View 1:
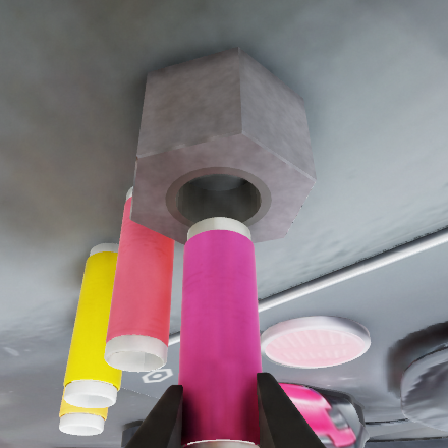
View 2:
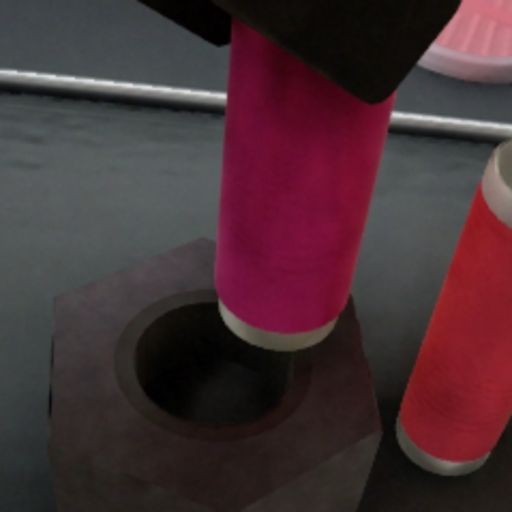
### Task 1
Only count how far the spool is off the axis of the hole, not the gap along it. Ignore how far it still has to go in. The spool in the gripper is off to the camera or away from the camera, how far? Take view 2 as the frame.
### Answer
Away from the camera, 10.4 mm.
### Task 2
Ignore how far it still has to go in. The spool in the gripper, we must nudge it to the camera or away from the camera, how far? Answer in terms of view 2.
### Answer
To the camera, 10.4 mm.
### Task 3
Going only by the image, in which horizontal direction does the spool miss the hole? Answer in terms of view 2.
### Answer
Rightward
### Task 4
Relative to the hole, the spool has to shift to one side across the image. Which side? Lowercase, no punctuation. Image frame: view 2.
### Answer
left
